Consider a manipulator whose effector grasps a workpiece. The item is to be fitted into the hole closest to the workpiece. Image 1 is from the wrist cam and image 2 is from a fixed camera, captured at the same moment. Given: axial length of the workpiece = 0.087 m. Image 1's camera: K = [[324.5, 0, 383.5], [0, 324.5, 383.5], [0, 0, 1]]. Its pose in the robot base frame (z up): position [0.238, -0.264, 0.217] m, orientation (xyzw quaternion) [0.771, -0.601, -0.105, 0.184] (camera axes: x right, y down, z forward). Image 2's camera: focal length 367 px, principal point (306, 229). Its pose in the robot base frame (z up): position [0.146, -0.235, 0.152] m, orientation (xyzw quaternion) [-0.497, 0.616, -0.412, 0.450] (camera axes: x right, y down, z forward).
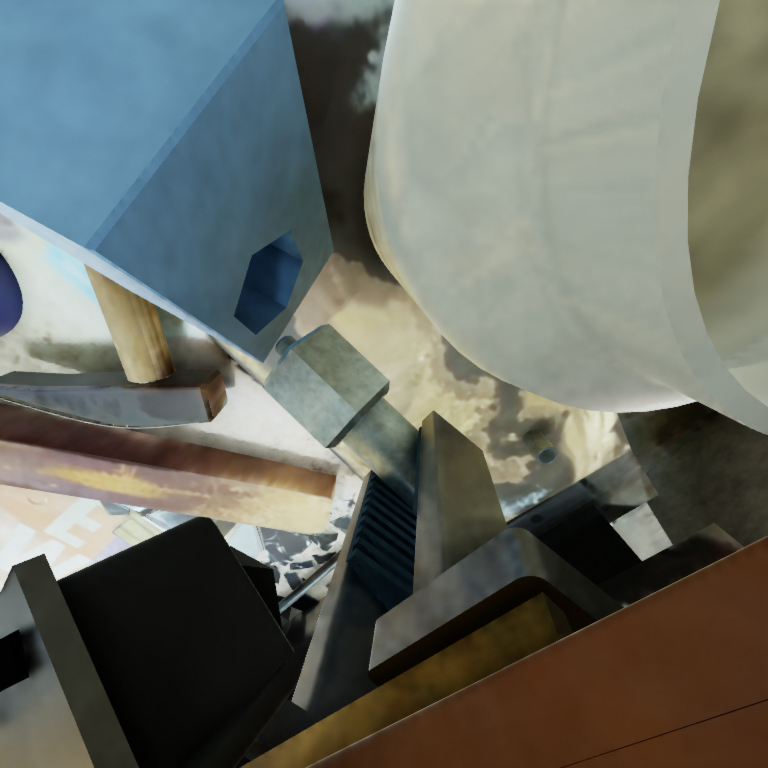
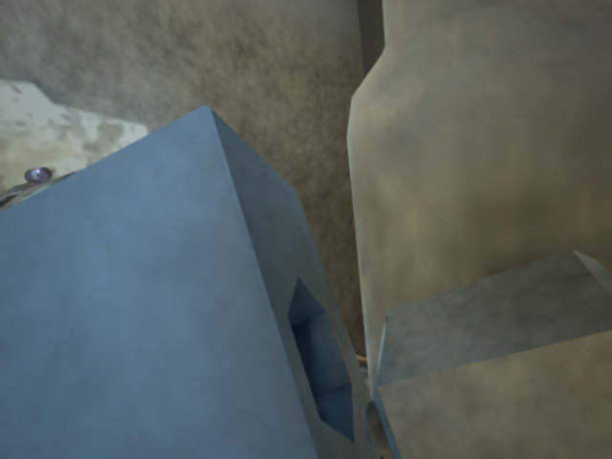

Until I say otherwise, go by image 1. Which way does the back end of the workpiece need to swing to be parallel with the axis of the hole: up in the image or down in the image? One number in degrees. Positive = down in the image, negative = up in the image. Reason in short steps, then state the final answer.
Leading end at (282, 341)
50 mm back along its center line: (383, 438)
If it were straight, that would be at (404, 409)
The difference has a component of 35.7 px down in the image
At about 2.83 px/mm, that's 35.7 / 2.83 = 12.6 mm
Its back end leans asin(12.6 / 50) = 15° that way, so its leading end points up in the image
=> -15
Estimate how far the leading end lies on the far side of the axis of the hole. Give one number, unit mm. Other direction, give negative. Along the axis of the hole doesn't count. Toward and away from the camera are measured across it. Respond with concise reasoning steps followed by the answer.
Image 1: leading end at (282, 341), hole at (272, 285)
Image 2: leading end at (372, 427), hole at (324, 354)
Let g be the gap along the axis, d the offset away from image 1's camera, and s the offset downward in image 1
s ≈ 15.3 mm
In image 1 it looks 10.9 mm out along the axis: 0.9 g + 0.44 d - 0.03 s = 10.9
In image 2 it looks 13.7 mm across the axis (down is positive): 0.98 d + 0.22 s = 13.7
Solving: g = 7.5 mm, d = 10.5 mm
=> 10.5
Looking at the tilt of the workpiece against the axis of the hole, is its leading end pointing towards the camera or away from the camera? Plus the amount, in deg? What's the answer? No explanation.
away, 1°
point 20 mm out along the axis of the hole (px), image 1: (325, 314)
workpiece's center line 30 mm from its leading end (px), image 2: (569, 390)
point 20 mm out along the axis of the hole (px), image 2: (412, 323)
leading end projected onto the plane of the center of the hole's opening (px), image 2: (332, 439)
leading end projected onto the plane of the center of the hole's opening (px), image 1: (263, 332)
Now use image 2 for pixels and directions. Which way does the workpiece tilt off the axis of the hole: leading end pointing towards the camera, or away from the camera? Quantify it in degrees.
away, 14°
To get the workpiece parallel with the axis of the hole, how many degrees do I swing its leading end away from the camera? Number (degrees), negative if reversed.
-14
